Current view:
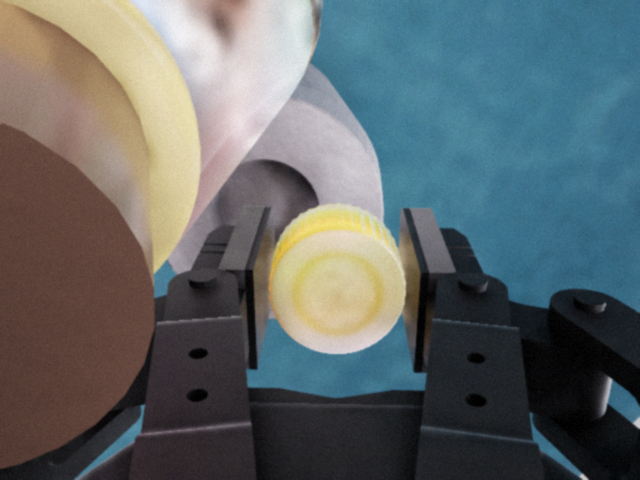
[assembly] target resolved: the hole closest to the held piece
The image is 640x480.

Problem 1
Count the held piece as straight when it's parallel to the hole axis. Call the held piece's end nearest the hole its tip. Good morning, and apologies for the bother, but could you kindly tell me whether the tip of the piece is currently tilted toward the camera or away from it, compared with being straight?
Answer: Away
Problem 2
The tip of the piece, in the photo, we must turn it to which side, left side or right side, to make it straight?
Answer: right
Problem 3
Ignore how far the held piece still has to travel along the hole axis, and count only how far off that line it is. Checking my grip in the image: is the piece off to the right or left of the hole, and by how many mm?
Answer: Right, 22 mm
